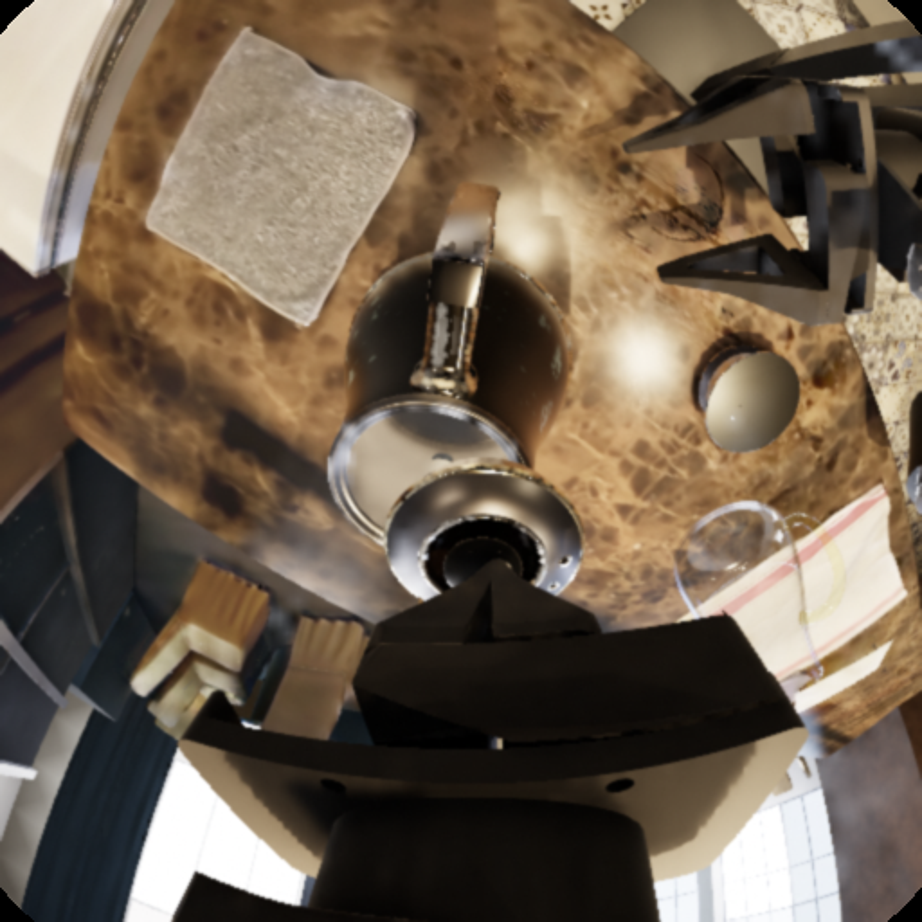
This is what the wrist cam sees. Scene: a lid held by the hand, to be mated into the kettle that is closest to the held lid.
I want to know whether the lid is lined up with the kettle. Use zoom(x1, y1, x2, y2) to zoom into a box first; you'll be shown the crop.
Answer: zoom(210, 230, 730, 750)
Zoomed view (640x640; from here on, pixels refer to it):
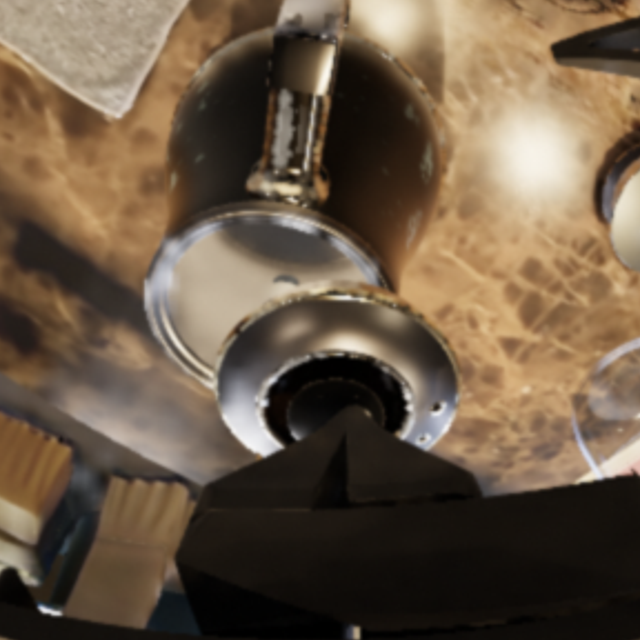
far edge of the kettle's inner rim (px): (261, 402)
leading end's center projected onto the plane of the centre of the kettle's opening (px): (339, 343)
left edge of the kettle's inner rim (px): (152, 306)
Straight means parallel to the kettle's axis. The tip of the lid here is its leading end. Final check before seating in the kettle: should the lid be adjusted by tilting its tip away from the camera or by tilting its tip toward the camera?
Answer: It should be adjusted by tilting its tip 5.9° toward the camera.
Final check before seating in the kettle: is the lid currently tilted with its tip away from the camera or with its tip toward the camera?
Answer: It is tilted with its tip 5.9° away from the camera.
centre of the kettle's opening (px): (267, 324)
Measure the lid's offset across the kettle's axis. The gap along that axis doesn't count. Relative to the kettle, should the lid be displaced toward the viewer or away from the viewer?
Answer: Toward the viewer
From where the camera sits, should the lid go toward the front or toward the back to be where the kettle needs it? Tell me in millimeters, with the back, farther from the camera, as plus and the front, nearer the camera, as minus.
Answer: -4.2 mm
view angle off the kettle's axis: 41.5°
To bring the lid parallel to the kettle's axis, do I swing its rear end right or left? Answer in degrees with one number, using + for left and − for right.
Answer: 0.1
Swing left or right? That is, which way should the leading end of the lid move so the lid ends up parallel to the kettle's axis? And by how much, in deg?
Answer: right, 0.1°
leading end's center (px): (338, 368)
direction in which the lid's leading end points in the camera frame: [0.07, -0.50, 0.86]
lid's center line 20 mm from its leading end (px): (336, 409)
